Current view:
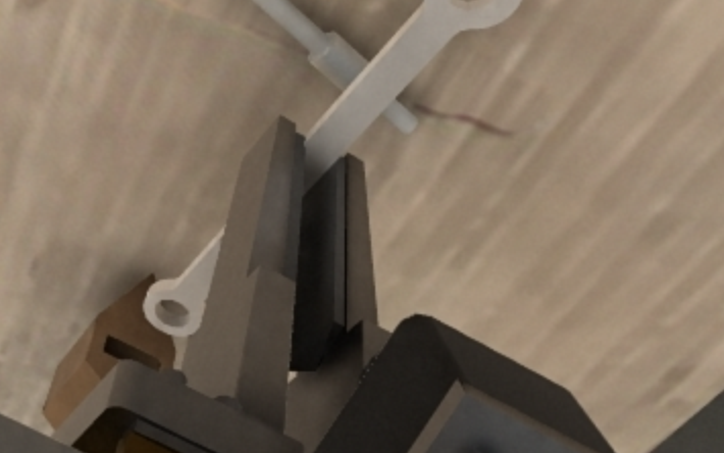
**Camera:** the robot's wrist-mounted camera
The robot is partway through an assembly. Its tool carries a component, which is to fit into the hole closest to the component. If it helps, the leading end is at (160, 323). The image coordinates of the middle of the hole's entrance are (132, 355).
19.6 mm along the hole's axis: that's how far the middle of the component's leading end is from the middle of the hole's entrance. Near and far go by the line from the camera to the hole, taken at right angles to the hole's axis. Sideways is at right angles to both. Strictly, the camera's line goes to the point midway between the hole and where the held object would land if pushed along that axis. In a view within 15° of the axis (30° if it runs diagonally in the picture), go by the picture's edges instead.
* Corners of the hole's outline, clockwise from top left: (107, 334), (161, 360), (157, 377), (102, 351)
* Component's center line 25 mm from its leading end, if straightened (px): (209, 267)
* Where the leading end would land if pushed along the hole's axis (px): (126, 362)
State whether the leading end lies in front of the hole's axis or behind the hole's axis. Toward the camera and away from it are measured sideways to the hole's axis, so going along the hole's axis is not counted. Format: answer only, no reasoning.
In front
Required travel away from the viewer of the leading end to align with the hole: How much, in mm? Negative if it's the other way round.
2.9
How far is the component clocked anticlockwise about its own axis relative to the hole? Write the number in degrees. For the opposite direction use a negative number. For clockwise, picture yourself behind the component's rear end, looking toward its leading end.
-7
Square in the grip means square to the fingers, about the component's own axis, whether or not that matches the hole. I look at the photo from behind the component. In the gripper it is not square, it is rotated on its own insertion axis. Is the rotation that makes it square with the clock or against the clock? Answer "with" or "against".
against
